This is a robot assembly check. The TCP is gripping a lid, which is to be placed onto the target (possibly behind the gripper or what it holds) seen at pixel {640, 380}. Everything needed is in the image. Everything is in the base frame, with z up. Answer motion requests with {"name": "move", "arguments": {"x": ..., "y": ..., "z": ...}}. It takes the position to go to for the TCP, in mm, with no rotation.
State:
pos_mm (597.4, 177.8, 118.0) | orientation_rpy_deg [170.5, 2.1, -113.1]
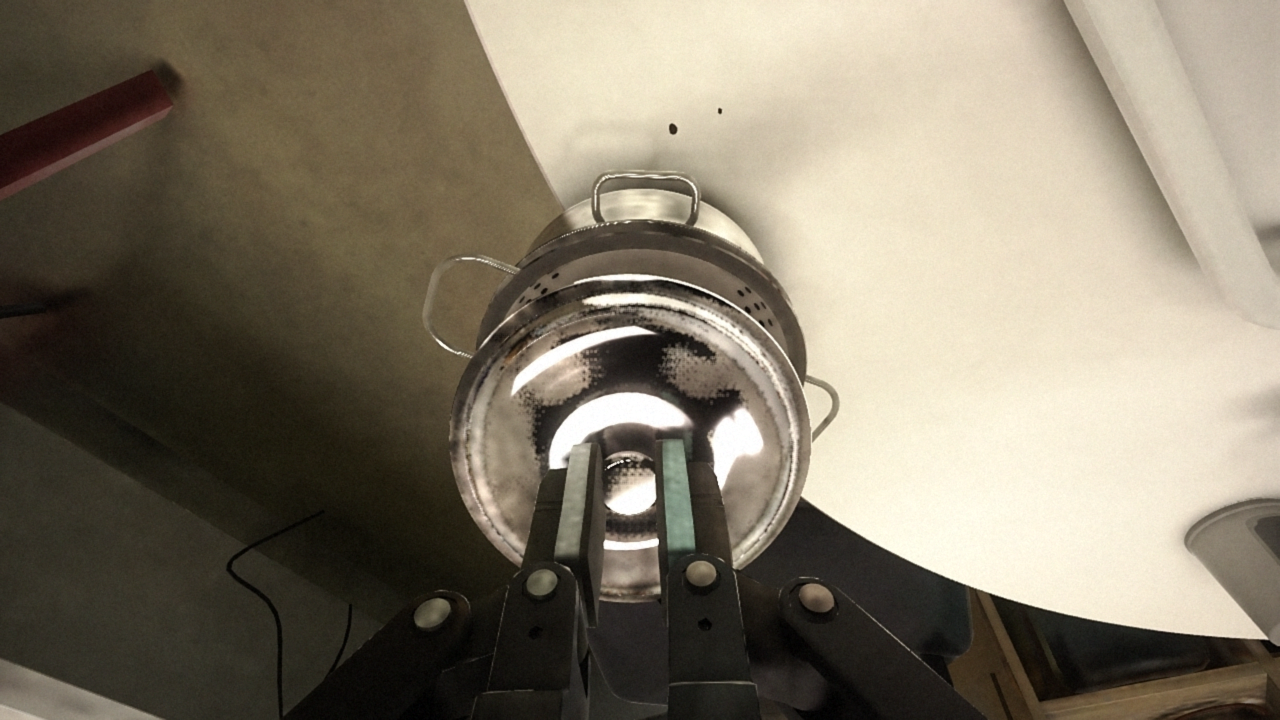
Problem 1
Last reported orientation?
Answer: [170.5, 2.1, -113.1]
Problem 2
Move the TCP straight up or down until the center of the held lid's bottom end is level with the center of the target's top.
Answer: {"name": "move", "arguments": {"x": 597.4, "y": 177.8, "z": 89.3}}
